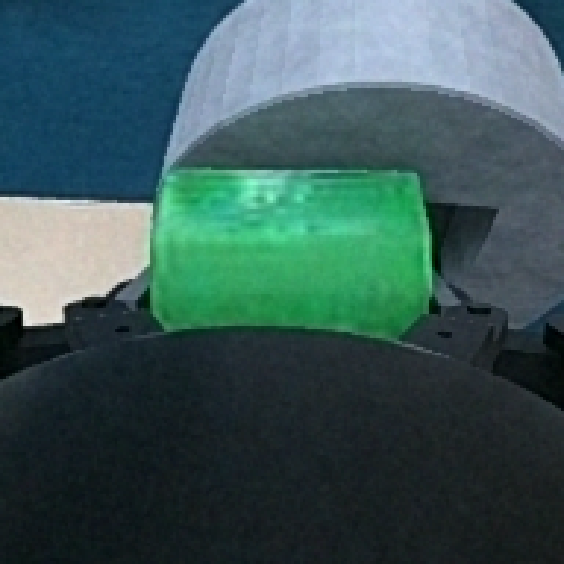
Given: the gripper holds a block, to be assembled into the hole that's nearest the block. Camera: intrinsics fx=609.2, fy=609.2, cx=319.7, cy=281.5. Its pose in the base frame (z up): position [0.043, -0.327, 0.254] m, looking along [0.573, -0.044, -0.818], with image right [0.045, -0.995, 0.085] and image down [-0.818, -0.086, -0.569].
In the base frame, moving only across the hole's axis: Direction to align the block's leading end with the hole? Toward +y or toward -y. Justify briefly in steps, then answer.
Move to the right ≈ 22.9 mm, along [0.00, -1.00, 0.08]
Move further from the camera ≈ 15.5 mm, along [0.00, -0.08, -1.00]
y: 22.9 × -1.0 + 15.5 × -0.08 = -24.1 mm
Final answer: -y
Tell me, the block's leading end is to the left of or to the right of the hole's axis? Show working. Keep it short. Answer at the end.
Leading end at (293, 257), hole at (369, 264)
Gap along the axis ≈ 10.4 mm
Pushed straight in, it lands at (295, 229)
Its miss has a component of 75.4 px to the left
Scale that way ≈ 3.29 px/mm
Offset = 75.4 / 3.29 = 22.9 mm
Final answer: Left
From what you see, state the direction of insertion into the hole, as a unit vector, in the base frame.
[1.00, 0.00, 0.00]
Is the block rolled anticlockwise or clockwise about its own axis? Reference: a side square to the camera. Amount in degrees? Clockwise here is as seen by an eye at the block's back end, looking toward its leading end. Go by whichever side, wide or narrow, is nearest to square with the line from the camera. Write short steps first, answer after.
Across its leading end, its midline runs from (182, 256) to (402, 258)
Square to the camera, that would run from (182, 255) to (402, 259)
So it's rolled about 1° anticlockwise
Final answer: Anticlockwise, 1°
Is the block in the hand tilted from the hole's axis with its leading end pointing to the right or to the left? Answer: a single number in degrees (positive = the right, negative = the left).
-4
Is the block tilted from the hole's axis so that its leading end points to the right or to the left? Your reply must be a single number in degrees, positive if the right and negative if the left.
-4
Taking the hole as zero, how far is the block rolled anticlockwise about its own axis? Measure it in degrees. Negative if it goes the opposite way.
3
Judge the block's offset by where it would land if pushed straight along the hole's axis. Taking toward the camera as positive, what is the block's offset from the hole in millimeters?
15.5 mm
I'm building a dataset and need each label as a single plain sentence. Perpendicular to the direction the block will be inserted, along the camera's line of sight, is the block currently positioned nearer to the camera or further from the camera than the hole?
It is positioned nearer to the camera.
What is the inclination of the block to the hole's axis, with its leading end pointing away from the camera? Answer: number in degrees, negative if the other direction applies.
9
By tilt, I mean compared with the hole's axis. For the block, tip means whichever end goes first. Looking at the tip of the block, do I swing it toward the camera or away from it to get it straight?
Toward
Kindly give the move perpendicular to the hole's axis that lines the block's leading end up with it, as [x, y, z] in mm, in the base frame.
[0.0, -24.1, -13.7]
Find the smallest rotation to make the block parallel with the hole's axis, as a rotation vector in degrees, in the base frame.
[0, -9, -3]
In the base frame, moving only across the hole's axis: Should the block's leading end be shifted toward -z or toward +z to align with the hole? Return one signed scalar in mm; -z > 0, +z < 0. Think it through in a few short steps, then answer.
Move to the right ≈ 22.9 mm, along [0.00, -1.00, 0.08]
Move further from the camera ≈ 15.5 mm, along [0.00, -0.08, -1.00]
z: 22.9 × 0.08 + 15.5 × -1.0 = -13.7 mm
Final answer: 13.7
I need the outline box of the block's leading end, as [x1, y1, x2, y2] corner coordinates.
[165, 167, 417, 326]
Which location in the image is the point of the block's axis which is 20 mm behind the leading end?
(292, 310)
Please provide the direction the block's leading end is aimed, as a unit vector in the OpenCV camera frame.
[-0.02, -0.72, 0.70]
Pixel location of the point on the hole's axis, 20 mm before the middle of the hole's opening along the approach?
(369, 318)
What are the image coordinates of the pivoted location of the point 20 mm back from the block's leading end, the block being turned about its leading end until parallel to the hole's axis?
(287, 317)
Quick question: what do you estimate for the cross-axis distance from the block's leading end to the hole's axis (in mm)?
27.7 mm
